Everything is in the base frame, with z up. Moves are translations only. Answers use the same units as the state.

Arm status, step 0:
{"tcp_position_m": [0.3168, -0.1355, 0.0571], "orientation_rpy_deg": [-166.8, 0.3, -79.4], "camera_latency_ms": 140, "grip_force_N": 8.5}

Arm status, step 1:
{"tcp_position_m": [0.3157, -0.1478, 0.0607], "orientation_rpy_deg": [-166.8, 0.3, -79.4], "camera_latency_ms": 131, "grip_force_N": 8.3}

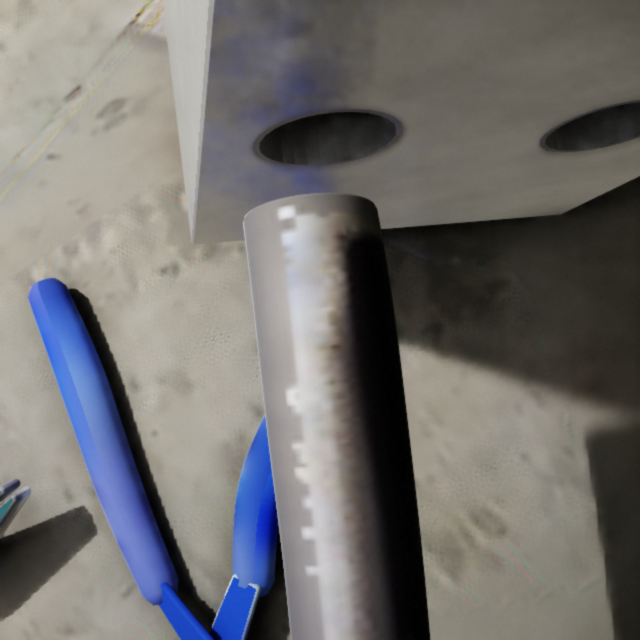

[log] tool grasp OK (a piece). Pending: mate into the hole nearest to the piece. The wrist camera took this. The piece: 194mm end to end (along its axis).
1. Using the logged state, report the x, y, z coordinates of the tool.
[0.3157, -0.1478, 0.0607]
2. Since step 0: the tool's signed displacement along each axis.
[-0.0011, -0.0123, 0.0036]
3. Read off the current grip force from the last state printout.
8.3 N
